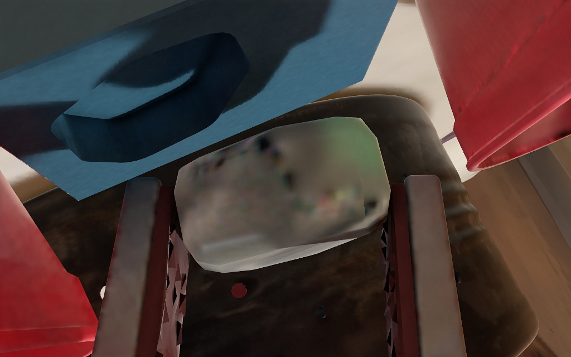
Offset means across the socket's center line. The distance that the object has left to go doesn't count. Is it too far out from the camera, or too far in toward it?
Too far in toward the camera, 1 mm.
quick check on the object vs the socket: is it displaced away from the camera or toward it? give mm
toward the camera, 1 mm
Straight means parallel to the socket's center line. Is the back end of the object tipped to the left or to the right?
left
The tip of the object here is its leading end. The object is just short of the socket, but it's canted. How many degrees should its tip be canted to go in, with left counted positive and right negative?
+12°
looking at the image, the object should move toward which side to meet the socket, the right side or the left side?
the left side
